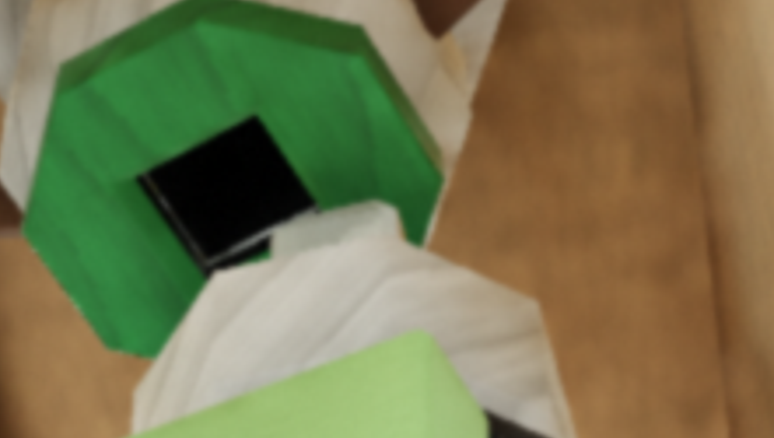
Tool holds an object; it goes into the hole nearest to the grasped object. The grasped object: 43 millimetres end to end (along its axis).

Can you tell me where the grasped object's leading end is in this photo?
(347,241)
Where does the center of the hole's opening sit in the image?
(231,209)
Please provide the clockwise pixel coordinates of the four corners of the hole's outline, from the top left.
(119,184), (260,111), (342,234), (203,303)
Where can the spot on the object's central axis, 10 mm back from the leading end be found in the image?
(351,338)
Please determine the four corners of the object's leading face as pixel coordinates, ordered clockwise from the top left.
(282,211), (386,187), (412,270), (310,293)
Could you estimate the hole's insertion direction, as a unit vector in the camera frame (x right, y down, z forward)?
[0.04, -0.55, 0.83]
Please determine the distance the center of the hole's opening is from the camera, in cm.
18.2 cm
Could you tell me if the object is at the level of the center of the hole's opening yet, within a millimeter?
yes
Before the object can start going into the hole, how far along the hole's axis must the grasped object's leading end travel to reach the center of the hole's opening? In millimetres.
0.7 mm
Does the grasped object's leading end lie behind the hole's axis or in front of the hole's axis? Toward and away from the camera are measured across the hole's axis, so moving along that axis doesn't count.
behind
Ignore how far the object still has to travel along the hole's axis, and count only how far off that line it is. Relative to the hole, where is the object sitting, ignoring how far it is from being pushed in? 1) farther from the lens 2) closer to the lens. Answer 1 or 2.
1
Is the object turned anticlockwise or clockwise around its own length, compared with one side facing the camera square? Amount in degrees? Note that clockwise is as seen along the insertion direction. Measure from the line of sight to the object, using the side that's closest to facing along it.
anticlockwise, 13°
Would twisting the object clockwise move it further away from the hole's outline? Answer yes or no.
Yes
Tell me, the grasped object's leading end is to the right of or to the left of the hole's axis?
right
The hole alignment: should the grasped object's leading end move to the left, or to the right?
left
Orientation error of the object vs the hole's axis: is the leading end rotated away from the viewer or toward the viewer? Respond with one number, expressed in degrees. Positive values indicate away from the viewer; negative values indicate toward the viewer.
-4
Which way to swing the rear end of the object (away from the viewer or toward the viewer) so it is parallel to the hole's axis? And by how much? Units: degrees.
toward, 4°
